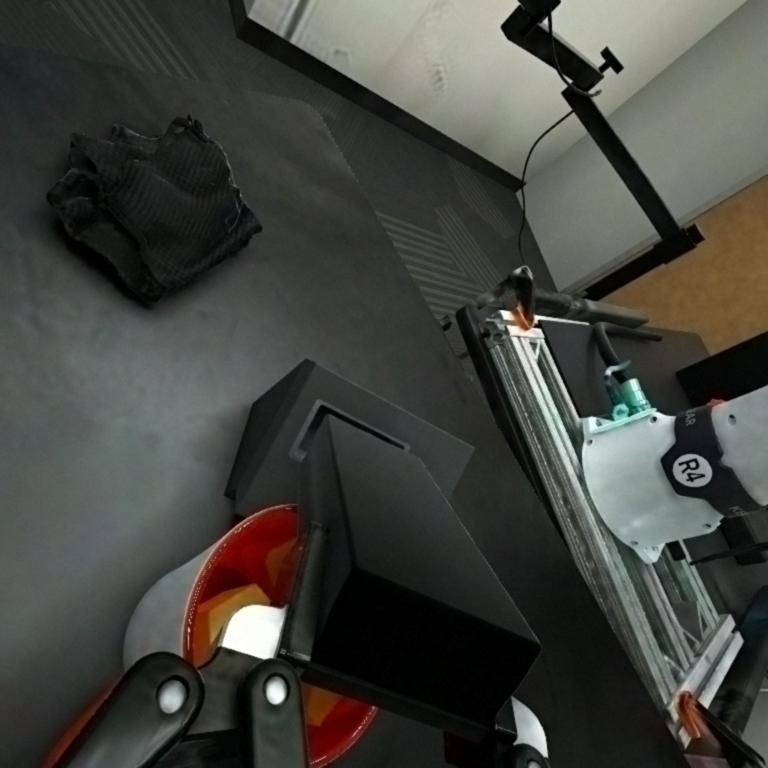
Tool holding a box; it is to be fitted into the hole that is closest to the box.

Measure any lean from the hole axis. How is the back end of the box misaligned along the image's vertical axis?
Tilted down
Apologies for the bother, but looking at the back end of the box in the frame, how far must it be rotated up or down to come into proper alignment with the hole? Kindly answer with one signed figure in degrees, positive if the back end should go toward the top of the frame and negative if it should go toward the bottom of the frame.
+6°
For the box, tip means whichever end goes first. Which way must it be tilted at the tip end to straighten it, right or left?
left
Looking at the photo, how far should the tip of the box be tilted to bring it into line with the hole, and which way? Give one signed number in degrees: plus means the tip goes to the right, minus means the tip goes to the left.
-7°
